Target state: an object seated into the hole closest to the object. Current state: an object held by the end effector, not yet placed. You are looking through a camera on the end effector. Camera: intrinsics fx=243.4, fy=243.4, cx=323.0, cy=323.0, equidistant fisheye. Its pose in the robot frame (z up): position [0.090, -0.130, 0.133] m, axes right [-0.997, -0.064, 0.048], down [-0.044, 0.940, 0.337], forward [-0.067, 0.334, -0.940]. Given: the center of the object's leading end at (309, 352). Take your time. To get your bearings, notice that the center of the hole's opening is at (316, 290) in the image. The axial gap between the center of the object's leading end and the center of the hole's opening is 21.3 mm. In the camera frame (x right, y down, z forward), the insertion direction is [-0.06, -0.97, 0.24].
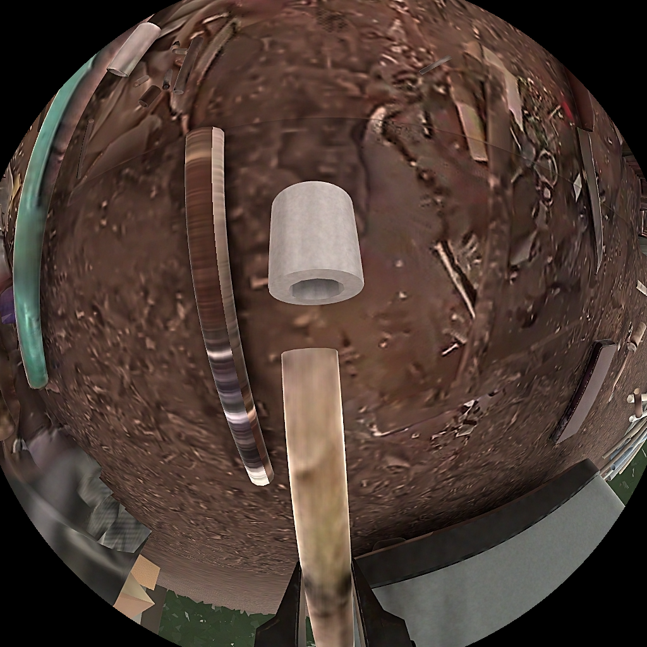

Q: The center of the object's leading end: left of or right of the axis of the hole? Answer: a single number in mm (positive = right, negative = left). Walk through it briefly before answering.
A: Leading end at (309, 352), hole at (316, 290)
Gap along the axis ≈ 21.3 mm
Pushed straight in, it lands at (306, 291)
Its miss has a component of 9.7 px left
Scale that way ≈ 2.89 px/mm
Offset = 9.7 / 2.89 = 3.4 mm
Answer: -3.4
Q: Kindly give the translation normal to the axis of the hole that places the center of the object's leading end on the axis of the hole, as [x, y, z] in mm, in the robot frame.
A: [-3.3, -0.9, 0.8]
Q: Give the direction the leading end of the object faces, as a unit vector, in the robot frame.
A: [0.09, -0.81, -0.58]
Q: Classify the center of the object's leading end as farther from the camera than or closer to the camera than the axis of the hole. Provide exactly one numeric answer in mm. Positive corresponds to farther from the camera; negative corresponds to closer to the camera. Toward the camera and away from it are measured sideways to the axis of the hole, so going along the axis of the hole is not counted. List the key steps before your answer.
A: Leading end at (309, 352), hole at (316, 290)
Gap along the axis ≈ 21.3 mm
Pushed straight in, it lands at (306, 291)
Its miss has a component of 1.0 px farther from the camera
Scale that way ≈ 1.06 px/mm
Offset = 1.0 / 1.06 = 0.9 mm
Answer: 0.9
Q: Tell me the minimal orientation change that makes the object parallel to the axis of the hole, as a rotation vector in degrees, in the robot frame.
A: [-2, 0, 0]
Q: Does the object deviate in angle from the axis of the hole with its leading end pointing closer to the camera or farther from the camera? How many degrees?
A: 2° farther
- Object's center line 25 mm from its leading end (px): (314, 429)
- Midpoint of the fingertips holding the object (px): (326, 560)
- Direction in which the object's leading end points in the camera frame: [-0.07, -0.96, 0.27]
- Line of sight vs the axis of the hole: 68°
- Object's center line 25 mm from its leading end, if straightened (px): (313, 429)
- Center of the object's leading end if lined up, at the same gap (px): (319, 352)
